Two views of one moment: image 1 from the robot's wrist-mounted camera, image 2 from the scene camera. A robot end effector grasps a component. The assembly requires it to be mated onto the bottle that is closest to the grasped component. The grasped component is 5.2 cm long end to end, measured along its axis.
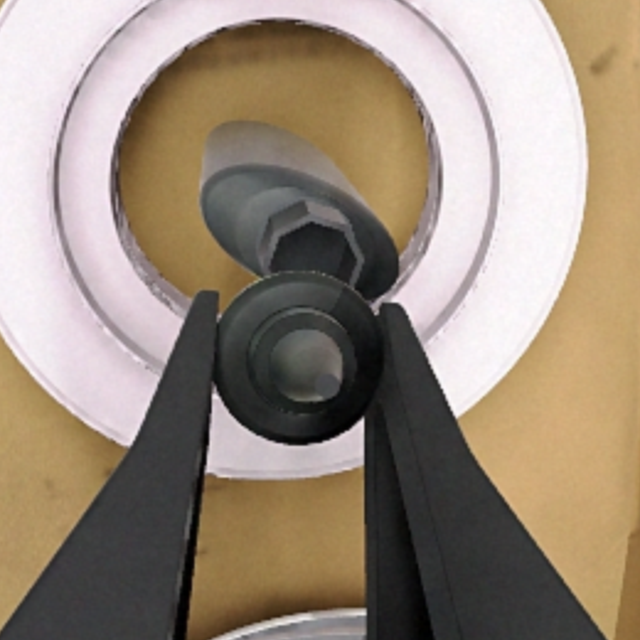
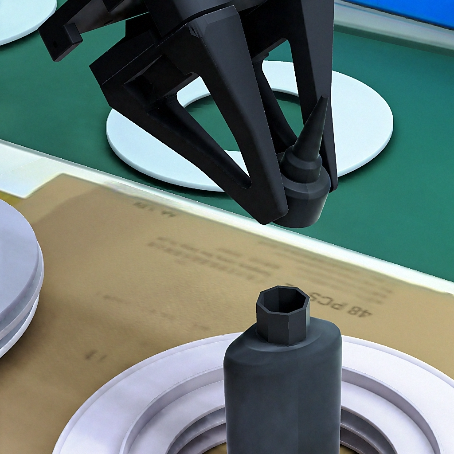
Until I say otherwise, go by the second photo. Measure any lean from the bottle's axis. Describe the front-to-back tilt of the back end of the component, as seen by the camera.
Leaning toward the camera

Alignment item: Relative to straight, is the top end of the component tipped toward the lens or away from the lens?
The top end is tipped 11° toward the lens.

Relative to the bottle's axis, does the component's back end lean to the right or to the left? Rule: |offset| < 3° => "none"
Right

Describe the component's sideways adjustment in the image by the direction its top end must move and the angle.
Left, 15°

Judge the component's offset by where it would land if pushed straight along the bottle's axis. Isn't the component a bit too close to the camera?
No

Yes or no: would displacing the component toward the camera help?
Yes
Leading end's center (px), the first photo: [292, 352]
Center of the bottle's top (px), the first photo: [313, 264]
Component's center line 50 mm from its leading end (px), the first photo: [325, 384]
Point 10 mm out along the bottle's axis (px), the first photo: [318, 278]
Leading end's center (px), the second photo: [286, 205]
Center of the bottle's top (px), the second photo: [283, 300]
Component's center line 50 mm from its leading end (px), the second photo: [323, 100]
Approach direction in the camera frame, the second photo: [0.03, 0.86, 0.51]
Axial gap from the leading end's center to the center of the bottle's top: 38 mm
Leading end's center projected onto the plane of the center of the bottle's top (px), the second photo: [287, 288]
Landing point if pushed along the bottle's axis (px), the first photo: [276, 282]

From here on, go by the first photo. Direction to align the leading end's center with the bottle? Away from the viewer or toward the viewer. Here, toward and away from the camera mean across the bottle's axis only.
Toward

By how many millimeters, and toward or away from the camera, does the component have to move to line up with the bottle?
1 mm toward the camera.
